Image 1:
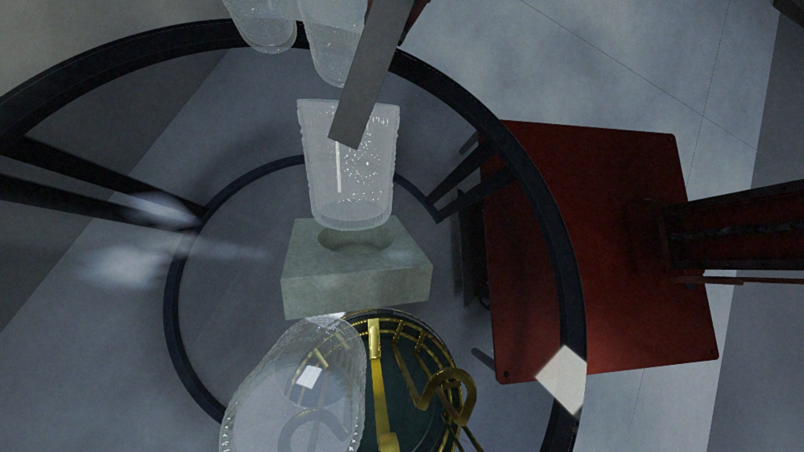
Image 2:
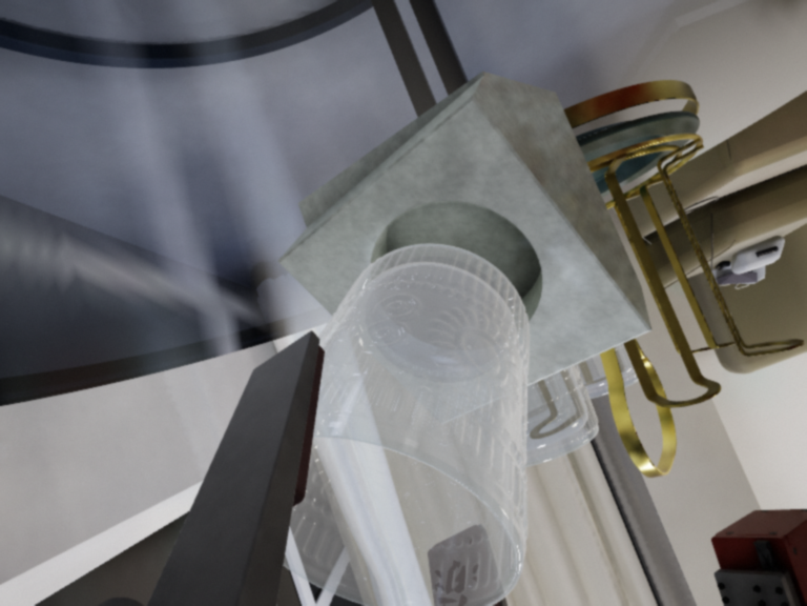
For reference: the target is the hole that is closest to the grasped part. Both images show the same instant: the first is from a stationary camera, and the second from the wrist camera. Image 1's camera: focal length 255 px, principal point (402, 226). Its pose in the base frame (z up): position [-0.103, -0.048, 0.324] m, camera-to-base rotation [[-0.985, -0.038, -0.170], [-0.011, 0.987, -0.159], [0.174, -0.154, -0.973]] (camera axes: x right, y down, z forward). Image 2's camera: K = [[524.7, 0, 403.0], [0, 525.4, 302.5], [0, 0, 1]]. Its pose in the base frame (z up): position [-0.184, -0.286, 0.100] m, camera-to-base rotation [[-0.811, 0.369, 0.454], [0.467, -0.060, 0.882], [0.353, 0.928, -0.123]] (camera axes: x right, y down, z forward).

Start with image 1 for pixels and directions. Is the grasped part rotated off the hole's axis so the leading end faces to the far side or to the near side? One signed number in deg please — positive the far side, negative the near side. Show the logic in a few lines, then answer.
If it were straight, the grasped part would be seen about 69° from end-on
It's seen about 69° from end-on
Its tail end leans 69 - 69 = 0°
Answer: 0
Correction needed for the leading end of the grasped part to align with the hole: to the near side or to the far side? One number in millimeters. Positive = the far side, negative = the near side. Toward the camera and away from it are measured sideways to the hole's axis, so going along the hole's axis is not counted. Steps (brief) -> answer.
Image 1: leading end at (352, 216), hole at (357, 235)
Image 2: leading end at (438, 317), hole at (453, 282)
Let g be the gap along the axis, d the offset away from image 1's camera, and s the offset to the right in image 1
s ≈ -4.2 mm
In image 1 it looks 18.1 mm out along the axis: 0.91 g + 0.42 d = 18.1
In image 2 it looks 15.1 mm out along the axis: 0.54 g - 0.57 d - 0.62 s = 15.1
Solving: g = 20.9 mm, d = -2.1 mm
Answer: 2.1
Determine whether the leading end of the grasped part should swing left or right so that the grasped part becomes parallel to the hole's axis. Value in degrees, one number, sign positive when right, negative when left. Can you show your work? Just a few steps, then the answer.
Leading end at (352, 216)
50 mm back along its center line: (351, 162)
If it were straight, that would be at (352, 162)
The difference has a component of 1.0 px left
At about 1.18 px/mm, that's 1.0 / 1.18 = 0.8 mm
Its tail end leans asin(0.8 / 50) = 1° that way, so its leading end points right
Answer: -1
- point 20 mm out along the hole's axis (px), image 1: (357, 216)
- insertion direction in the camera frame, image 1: [-0.07, 0.92, 0.38]
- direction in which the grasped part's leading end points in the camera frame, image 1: [-0.06, 0.92, 0.39]
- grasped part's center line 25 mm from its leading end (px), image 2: (425, 357)
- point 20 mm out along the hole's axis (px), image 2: (445, 308)
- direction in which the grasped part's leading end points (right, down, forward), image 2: [0.24, -0.56, 0.79]
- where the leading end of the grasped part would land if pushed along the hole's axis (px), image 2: (447, 289)
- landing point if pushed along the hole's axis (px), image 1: (352, 236)
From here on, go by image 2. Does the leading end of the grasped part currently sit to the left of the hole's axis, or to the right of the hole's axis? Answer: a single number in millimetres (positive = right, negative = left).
-1.3
